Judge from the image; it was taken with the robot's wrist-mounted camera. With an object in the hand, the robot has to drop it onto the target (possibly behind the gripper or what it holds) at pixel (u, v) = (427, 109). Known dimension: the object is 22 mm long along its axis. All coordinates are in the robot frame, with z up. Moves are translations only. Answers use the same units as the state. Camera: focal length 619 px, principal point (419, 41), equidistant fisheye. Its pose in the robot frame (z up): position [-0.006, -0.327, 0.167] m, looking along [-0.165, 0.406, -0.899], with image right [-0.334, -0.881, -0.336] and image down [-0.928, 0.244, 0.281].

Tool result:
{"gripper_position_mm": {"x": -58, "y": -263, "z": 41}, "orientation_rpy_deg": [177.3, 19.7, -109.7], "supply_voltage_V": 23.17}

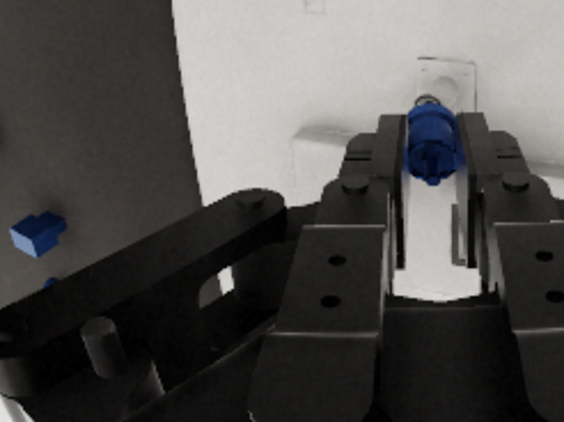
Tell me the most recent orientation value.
[177.3, 19.7, -109.7]
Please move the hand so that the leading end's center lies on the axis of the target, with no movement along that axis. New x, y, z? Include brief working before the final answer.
Now at {"x": -58, "y": -263, "z": 41}
Move by {"x": 3, "y": 1, "z": 0}
x: -58 + 3 = -55
y: -263 + 1 = -262
z: 41 + 0 = 41
Final answer: {"x": -55, "y": -262, "z": 41}
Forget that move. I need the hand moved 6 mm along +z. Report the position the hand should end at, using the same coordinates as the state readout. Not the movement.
{"x": -58, "y": -263, "z": 47}
